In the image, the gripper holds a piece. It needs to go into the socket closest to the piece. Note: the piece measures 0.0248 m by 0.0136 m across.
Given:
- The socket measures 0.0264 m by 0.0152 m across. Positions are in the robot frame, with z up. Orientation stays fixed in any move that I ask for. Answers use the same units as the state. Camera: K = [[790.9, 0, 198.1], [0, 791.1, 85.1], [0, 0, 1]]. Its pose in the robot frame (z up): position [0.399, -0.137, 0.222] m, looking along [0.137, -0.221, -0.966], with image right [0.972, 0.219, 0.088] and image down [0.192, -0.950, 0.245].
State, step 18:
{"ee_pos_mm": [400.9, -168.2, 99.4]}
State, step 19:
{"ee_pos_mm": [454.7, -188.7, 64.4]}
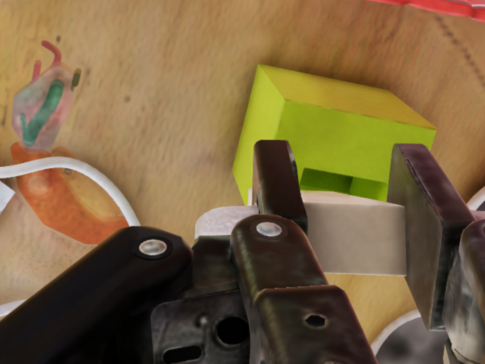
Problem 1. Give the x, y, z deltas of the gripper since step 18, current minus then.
[53.8, -20.5, -35.0]

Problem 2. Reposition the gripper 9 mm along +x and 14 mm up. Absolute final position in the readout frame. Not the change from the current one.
[463.7, -188.7, 78.4]

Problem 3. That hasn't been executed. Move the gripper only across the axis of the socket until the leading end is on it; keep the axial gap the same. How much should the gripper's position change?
[15.5, 5.1, 0.0]
